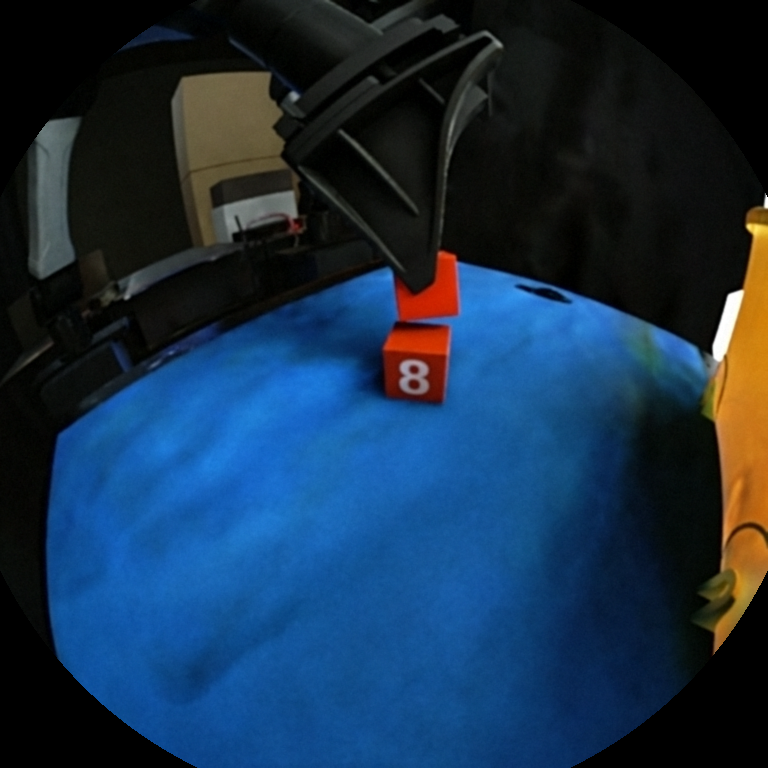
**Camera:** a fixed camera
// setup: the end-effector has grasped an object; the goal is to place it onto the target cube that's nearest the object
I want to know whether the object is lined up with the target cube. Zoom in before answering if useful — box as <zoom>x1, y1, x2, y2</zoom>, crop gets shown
<zoom>350, 280, 470, 400</zoom>
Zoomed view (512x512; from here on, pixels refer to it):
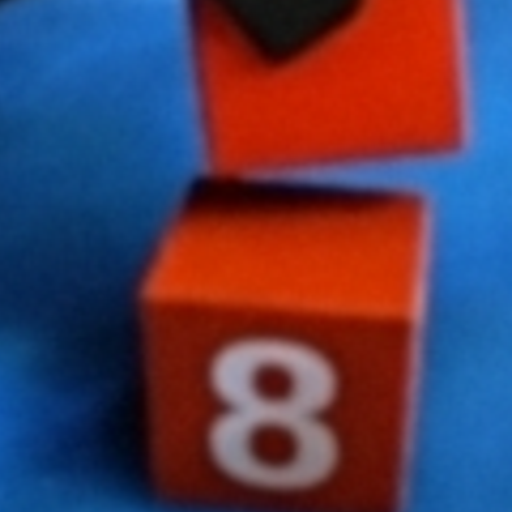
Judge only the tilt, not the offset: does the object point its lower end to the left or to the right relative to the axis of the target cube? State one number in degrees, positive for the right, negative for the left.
5
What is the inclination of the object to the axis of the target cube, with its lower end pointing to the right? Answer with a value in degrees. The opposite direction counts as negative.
5
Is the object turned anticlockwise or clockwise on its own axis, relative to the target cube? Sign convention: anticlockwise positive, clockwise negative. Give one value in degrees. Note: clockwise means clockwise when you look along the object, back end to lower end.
14
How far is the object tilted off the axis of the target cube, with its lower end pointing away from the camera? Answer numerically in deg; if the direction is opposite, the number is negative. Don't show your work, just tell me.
-8
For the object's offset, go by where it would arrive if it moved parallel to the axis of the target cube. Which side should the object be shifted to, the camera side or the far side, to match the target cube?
The camera side, 17 mm.
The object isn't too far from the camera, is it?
Yes, it is.
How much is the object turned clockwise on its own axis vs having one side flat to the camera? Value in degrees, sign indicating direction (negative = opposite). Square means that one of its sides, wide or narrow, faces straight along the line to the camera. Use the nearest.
-6
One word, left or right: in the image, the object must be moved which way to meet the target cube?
left
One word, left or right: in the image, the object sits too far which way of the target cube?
right
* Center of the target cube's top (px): (293, 235)
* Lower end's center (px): (324, 133)
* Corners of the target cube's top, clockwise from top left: (191, 172), (430, 188), (417, 315), (135, 292)
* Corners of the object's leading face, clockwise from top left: (201, 117), (419, 93), (469, 155), (209, 183)
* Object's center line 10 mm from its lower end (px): (317, 55)
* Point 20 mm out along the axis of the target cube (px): (293, 72)
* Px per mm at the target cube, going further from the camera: 4.2
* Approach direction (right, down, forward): [0.06, 0.79, 0.61]
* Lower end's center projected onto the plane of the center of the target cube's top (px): (324, 173)
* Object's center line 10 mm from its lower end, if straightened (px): (325, 58)
